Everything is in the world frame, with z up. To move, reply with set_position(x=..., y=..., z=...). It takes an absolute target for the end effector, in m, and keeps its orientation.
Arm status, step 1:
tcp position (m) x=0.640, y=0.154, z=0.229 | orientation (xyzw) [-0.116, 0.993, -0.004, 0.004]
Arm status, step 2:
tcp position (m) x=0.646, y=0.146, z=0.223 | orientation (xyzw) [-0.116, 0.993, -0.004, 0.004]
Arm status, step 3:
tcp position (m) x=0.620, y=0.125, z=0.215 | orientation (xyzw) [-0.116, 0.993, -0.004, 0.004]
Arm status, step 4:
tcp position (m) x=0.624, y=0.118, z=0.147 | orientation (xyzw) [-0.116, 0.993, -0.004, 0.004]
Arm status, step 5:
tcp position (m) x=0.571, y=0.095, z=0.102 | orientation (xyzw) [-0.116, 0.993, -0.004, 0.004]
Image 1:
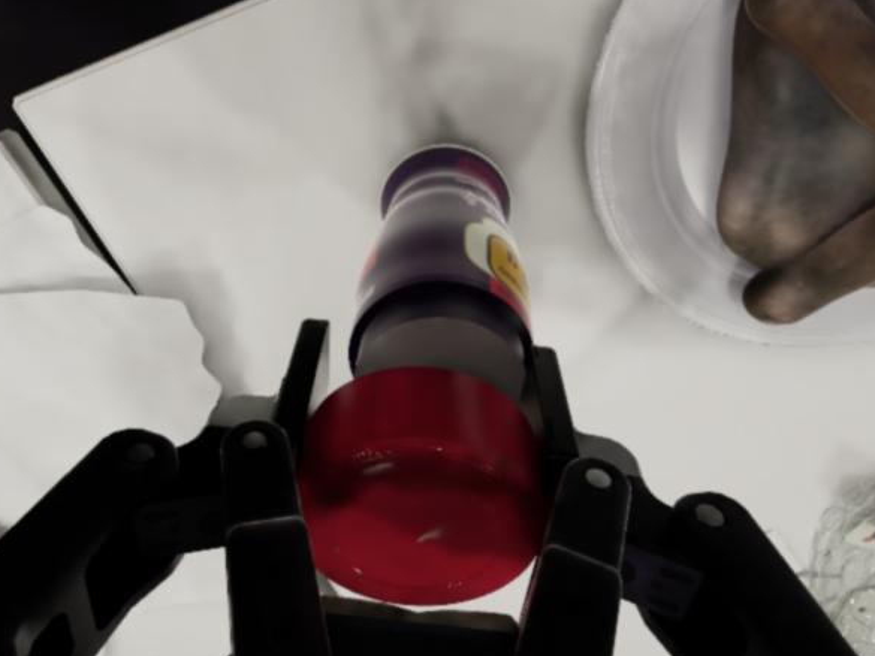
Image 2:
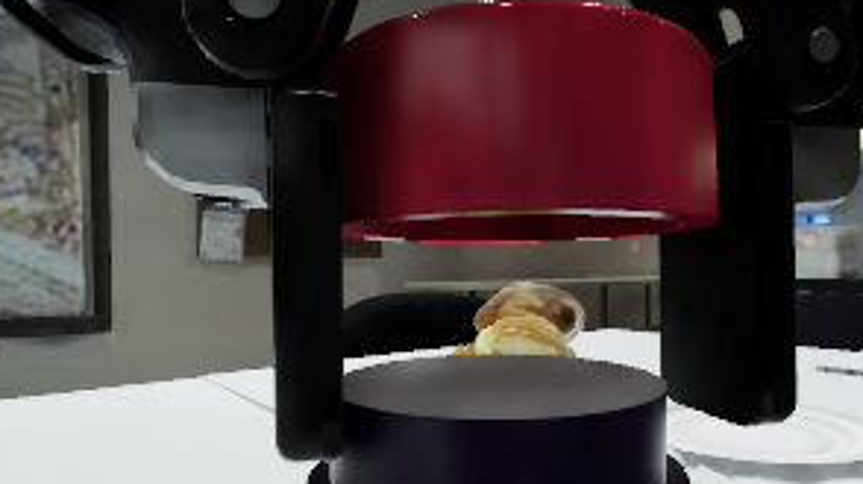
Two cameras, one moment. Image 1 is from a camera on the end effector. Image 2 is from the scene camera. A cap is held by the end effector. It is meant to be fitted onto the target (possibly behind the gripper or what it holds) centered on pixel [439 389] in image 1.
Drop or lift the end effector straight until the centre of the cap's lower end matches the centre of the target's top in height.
set_position(x=0.571, y=0.095, z=0.083)
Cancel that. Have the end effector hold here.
set_position(x=0.571, y=0.095, z=0.102)
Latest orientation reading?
[-0.116, 0.993, -0.004, 0.004]
